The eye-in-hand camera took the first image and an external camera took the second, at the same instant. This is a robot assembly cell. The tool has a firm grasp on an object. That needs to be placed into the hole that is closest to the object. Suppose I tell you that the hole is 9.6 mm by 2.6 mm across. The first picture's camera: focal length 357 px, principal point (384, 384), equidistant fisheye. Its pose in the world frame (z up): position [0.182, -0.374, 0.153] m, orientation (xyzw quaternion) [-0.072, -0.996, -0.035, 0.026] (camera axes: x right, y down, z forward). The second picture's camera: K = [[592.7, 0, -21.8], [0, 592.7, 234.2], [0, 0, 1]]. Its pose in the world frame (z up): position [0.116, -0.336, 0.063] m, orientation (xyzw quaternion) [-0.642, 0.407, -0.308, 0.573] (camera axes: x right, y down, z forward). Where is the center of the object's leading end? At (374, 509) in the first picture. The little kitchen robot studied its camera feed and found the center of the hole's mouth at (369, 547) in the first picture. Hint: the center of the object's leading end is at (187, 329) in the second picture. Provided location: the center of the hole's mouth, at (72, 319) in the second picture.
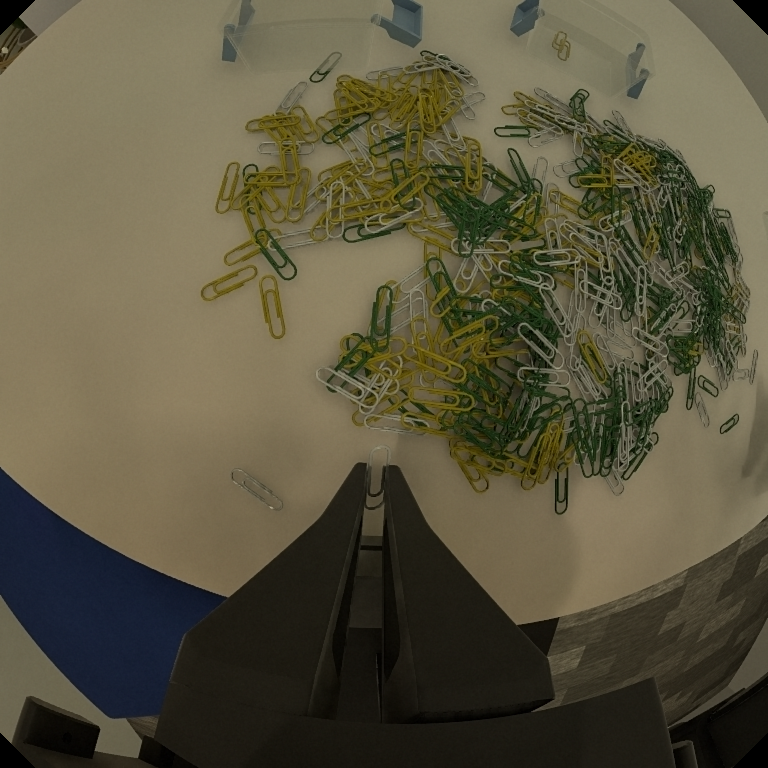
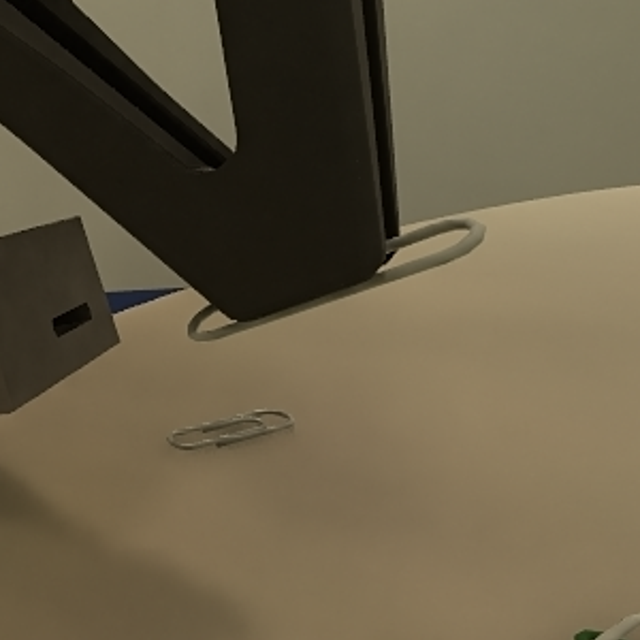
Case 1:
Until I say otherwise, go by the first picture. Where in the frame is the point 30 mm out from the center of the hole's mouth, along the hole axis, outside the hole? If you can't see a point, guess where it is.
(373, 483)
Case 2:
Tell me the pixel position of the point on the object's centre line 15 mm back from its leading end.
(376, 479)
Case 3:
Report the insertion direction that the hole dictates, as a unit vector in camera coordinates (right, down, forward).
[-0.07, 0.93, 0.36]
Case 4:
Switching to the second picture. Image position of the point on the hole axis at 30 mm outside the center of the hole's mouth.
(308, 272)
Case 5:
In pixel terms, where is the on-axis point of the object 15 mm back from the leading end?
(317, 283)
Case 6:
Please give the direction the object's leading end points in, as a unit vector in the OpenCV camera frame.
[-0.65, 0.41, 0.64]
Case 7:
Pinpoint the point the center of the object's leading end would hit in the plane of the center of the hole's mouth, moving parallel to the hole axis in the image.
(77, 347)
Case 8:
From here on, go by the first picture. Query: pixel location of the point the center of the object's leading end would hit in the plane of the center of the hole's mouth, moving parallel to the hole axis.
(371, 540)
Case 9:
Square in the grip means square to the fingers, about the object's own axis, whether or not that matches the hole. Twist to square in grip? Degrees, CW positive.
+21.1°
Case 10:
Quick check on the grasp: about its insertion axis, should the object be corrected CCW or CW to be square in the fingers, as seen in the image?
CW
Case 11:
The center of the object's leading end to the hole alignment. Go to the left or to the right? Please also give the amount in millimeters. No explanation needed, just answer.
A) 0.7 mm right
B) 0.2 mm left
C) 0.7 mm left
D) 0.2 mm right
C
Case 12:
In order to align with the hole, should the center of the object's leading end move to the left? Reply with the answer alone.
Yes
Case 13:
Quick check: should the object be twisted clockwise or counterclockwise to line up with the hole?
clockwise
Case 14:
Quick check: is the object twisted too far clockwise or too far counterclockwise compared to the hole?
counterclockwise
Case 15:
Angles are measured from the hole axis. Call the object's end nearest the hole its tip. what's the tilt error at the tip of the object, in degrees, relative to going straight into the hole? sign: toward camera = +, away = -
-9.8°
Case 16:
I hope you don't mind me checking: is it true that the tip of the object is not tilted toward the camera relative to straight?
Yes
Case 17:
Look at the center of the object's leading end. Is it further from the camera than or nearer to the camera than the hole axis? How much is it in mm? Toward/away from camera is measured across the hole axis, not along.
3.7 mm further
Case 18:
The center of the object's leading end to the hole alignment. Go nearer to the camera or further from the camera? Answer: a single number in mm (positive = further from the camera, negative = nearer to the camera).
-3.7
